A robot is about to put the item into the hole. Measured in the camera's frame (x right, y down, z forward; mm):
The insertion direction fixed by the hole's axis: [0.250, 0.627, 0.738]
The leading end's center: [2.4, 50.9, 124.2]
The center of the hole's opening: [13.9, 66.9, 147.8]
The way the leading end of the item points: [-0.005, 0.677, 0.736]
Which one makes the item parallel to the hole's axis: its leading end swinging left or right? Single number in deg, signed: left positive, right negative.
-15
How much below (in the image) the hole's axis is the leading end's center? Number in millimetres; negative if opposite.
3.1
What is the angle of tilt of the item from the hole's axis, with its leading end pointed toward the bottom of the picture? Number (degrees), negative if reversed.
2
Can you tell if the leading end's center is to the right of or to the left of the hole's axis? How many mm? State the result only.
4.1 mm left
